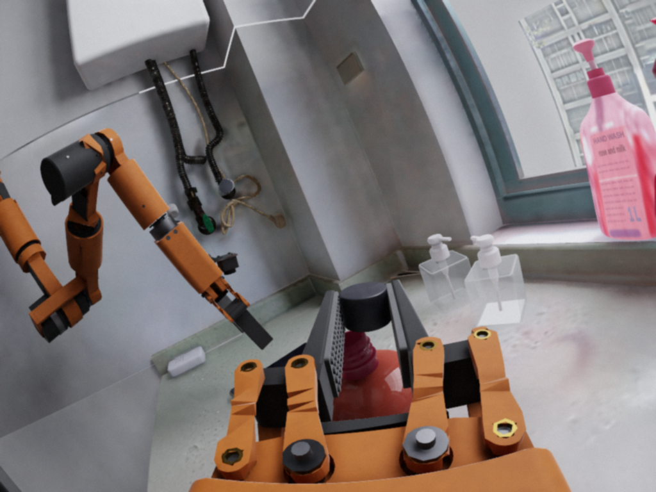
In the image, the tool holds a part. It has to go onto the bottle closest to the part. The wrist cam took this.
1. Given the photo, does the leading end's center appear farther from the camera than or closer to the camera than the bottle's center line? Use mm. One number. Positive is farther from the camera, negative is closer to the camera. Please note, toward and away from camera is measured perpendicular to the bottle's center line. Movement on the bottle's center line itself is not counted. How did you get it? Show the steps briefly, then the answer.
Leading end at (368, 321), bottle at (347, 339)
Gap along the axis ≈ 9.1 mm
Pushed straight on, it lands at (373, 335)
Its miss has a component of 6.4 px closer to the camera
Scale that way ≈ 0.78 px/mm
Offset = 6.4 / 0.78 = 8.2 mm
Answer: -8.2
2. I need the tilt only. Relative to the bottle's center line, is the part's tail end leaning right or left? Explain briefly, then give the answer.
Leading end at (368, 321)
10 mm back along its center line: (365, 304)
If it were straight, that would be at (361, 305)
The difference has a component of 3.8 px right
At about 1.88 px/mm, that's 3.8 / 1.88 = 2.0 mm
Its tail end leans asin(2.0 / 10) = 12° that way, so its leading end points left
Answer: right
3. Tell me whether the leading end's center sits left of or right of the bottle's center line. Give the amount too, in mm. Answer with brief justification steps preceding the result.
Leading end at (368, 321), bottle at (347, 339)
Gap along the axis ≈ 9.1 mm
Pushed straight on, it lands at (373, 335)
Its miss has a component of 26.0 px right
Scale that way ≈ 1.78 px/mm
Offset = 26.0 / 1.78 = 14.6 mm
Answer: 14.6 mm right
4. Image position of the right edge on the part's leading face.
(391, 316)
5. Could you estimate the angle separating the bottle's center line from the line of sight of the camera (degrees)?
64
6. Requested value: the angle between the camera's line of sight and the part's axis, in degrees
65
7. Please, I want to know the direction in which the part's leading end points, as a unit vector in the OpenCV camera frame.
[0.19, 0.97, 0.18]
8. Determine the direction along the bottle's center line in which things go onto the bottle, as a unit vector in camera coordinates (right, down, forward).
[0.38, 0.91, 0.16]
